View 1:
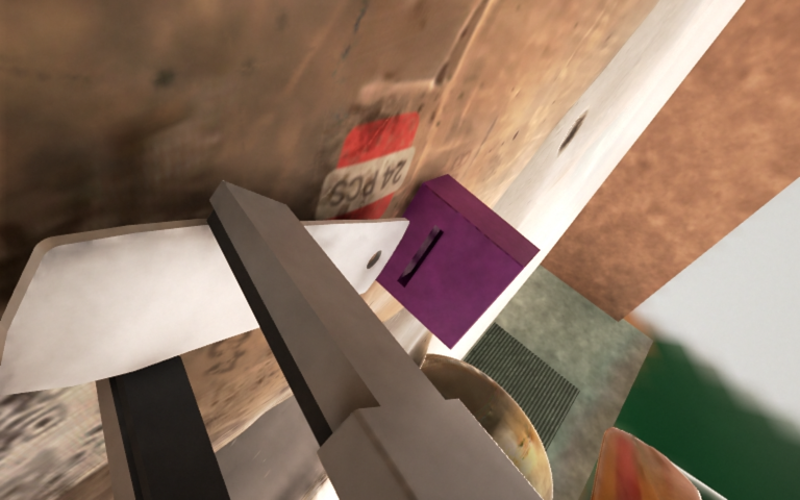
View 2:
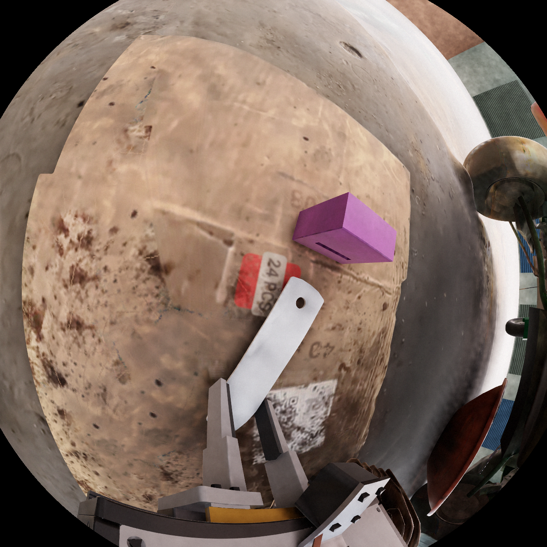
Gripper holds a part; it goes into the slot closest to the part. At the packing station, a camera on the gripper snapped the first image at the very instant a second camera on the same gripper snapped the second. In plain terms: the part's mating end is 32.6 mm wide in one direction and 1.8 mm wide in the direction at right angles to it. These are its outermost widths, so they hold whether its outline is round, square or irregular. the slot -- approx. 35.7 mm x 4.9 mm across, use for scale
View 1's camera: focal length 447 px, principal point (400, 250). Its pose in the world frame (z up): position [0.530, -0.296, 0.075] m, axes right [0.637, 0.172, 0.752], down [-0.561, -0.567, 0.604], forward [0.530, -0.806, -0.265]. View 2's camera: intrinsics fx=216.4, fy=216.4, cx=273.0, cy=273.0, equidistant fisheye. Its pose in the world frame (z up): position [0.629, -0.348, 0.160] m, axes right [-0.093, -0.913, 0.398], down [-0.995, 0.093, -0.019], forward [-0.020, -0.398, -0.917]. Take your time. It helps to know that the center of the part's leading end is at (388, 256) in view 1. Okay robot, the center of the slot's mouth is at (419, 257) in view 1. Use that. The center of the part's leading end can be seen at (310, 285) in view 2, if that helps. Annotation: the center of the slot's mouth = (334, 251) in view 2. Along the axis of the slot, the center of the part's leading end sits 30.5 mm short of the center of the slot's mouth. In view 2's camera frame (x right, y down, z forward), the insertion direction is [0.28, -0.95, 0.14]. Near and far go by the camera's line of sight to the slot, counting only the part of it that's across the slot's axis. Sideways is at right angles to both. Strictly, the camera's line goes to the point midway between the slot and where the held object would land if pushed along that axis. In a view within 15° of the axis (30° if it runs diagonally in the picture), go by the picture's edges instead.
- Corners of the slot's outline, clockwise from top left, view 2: (314, 243), (318, 242), (351, 259), (347, 259)
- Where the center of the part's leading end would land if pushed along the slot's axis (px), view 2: (320, 246)
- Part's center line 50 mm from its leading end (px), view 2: (274, 346)

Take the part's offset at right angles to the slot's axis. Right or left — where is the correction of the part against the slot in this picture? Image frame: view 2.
Right
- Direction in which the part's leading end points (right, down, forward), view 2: [0.52, -0.81, 0.26]
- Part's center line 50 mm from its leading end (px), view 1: (318, 269)
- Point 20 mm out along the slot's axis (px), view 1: (395, 272)

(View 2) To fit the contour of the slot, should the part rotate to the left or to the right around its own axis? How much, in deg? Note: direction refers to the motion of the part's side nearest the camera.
Right, 6 degrees

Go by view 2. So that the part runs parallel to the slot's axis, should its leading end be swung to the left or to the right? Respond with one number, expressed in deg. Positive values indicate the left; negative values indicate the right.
14

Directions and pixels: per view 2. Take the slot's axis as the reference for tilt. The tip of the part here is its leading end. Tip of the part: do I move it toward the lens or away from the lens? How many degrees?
Toward the lens, 11°

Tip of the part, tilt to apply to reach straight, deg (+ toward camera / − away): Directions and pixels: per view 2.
11°

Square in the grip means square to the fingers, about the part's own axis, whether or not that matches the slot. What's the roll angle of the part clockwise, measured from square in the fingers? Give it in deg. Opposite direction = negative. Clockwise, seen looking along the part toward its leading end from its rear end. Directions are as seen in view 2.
-7

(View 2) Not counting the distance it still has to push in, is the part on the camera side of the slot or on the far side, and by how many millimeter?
On the camera side, 4 mm.

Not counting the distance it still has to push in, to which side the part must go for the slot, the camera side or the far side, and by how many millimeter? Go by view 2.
To the far side, 4 mm.
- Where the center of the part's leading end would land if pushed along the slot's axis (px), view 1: (425, 235)
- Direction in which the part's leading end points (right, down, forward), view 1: [0.36, -0.06, 0.93]
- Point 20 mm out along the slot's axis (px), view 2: (328, 276)
